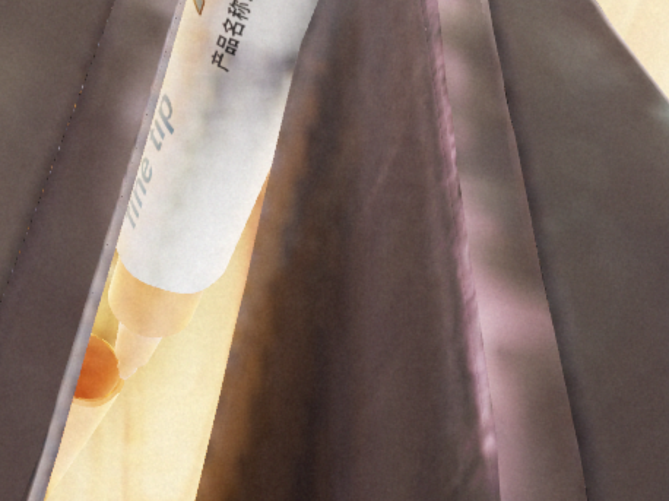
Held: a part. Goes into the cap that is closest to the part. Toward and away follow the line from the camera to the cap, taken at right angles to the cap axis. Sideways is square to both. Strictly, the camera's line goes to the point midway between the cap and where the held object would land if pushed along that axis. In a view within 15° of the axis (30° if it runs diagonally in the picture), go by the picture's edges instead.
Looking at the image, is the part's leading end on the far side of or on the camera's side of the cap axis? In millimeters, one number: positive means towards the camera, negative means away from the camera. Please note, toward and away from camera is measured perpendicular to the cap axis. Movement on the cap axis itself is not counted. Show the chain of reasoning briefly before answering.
Leading end at x=123, y=376, cap at x=80, y=363
Gap along the axis ≈ 4.7 mm
Pushed straight in, it lands at x=109, y=397
Its miss has a component of 12.9 px towards the camera
Scale that way ≈ 5.88 px/mm
Offset = 12.9 / 5.88 = 2.2 mm
Answer: +2.2
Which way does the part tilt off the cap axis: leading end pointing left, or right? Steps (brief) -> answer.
Leading end at x=123, y=376
50 mm back along its center line: x=240, y=60
If it were straight, that would be at x=322, y=70
The difference has a component of 73.8 px left
At about 10.82 px/mm, that's 73.8 / 10.82 = 6.8 mm
Its rear end leans asin(6.8 / 50) = 8° that way, so its leading end points right
Answer: right
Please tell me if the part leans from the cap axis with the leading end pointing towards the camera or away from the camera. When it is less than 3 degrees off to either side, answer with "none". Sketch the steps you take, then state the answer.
If it were straight, the part would be seen about 43° from end-on
It's seen about 37° from end-on
Its rear end leans 43 - 37 = 6° towards the camera, so its leading end points away from the camera
Answer: away
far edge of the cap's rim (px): x=97, y=338
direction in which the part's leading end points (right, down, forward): [-0.27, 0.68, 0.69]
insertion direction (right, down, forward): [-0.43, 0.67, 0.61]
